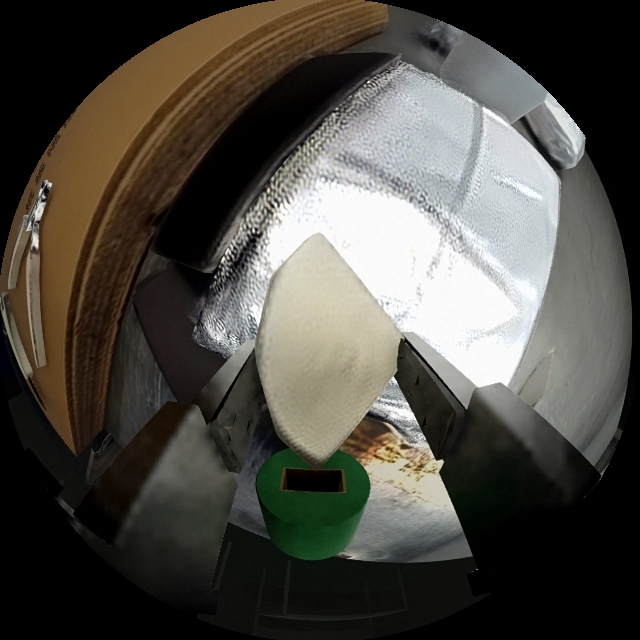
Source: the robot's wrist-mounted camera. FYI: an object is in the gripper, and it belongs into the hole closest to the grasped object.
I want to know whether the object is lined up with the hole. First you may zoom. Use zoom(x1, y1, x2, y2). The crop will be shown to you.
zoom(170, 250, 510, 590)
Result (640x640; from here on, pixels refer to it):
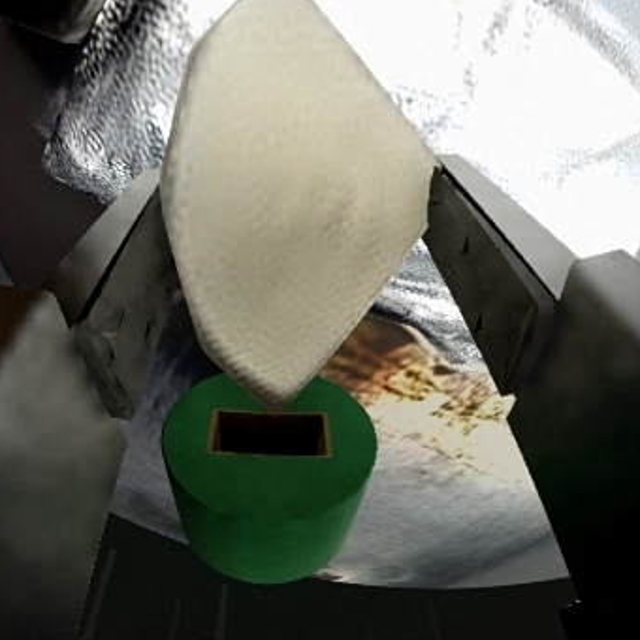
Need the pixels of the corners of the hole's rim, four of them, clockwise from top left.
[218, 410], [322, 414], [326, 455], [211, 451]
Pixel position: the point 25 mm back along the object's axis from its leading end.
[271, 297]
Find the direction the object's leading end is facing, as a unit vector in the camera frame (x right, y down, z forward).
[-0.04, 0.98, 0.18]
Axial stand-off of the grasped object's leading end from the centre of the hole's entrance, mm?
13.4 mm
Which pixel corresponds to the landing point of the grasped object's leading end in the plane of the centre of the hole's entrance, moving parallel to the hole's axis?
[267, 434]
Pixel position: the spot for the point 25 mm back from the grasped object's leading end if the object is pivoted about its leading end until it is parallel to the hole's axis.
[272, 297]
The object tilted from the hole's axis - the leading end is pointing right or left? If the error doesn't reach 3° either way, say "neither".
neither
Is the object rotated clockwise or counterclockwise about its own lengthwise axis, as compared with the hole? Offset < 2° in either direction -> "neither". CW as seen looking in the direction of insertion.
Counterclockwise
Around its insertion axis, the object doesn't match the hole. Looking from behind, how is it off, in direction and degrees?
Counter-clockwise by 17.6°
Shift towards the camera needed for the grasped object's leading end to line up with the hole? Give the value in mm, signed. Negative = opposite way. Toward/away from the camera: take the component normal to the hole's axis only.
-0.2
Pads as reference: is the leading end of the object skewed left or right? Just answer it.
Left
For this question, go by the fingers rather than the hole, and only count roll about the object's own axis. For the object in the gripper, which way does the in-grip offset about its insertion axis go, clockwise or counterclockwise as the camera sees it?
counterclockwise
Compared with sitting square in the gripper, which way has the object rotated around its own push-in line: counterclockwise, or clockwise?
It has rotated counterclockwise, by 18.0 degrees.
